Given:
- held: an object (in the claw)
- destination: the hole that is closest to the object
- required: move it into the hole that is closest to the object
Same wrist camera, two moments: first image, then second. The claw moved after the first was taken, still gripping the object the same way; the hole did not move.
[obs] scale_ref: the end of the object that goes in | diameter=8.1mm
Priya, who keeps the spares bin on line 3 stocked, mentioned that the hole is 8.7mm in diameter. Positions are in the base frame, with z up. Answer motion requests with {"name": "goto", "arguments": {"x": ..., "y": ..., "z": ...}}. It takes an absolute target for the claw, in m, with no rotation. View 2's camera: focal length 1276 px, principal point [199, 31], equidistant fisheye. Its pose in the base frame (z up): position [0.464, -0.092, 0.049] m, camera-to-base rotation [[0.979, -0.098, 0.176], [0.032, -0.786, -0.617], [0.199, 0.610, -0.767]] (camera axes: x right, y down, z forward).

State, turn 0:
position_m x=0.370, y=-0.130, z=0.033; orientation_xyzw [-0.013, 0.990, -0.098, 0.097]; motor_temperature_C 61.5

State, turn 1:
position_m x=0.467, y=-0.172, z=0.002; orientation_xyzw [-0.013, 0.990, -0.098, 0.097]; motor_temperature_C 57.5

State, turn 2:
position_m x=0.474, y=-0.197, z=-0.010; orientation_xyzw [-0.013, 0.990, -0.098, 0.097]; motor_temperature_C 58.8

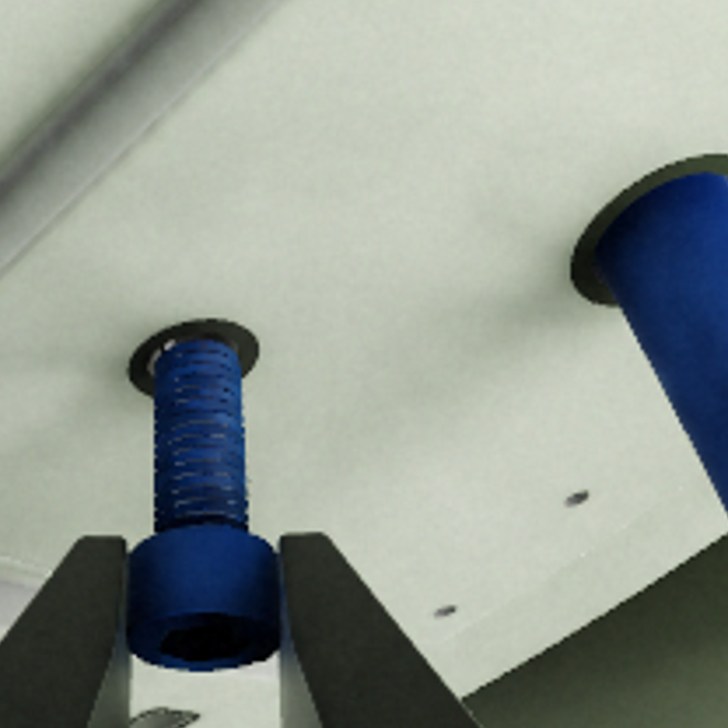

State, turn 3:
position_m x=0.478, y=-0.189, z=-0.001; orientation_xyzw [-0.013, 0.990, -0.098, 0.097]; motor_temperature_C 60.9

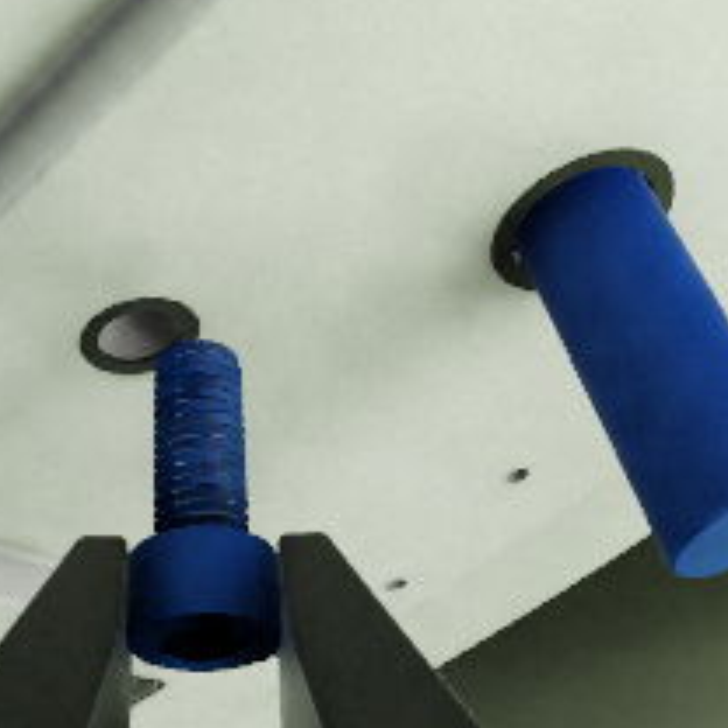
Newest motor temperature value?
60.9 C
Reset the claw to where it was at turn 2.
{"name": "goto", "arguments": {"x": 0.474, "y": -0.197, "z": -0.010}}
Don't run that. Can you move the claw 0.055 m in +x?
{"name": "goto", "arguments": {"x": 0.533, "y": -0.189, "z": -0.001}}
